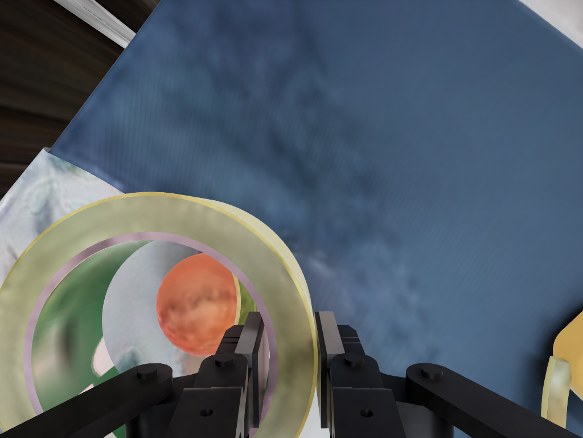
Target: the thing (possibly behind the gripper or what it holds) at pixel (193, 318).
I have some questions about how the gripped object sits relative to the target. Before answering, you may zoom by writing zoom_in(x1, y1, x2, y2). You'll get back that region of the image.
zoom_in(70, 98, 410, 438)
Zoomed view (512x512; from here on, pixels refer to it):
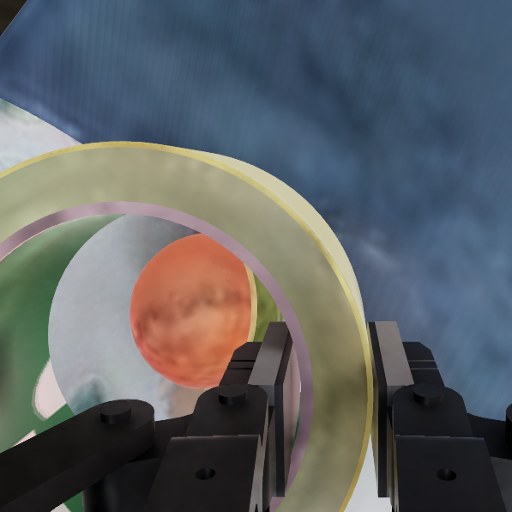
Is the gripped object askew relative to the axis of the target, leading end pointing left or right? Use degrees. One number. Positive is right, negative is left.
-3
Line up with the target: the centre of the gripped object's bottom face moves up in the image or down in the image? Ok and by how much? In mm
0 mm
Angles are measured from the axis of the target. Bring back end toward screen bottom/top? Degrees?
Toward screen bottom, 3°
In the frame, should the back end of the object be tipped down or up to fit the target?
down
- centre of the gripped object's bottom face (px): (179, 336)
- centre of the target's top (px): (185, 331)
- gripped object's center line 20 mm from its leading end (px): (159, 356)
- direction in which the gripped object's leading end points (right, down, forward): [0.02, -0.01, 1.00]
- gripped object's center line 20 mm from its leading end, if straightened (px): (154, 360)
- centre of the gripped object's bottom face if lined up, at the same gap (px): (180, 336)
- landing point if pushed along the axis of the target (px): (184, 331)
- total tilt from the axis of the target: 5°
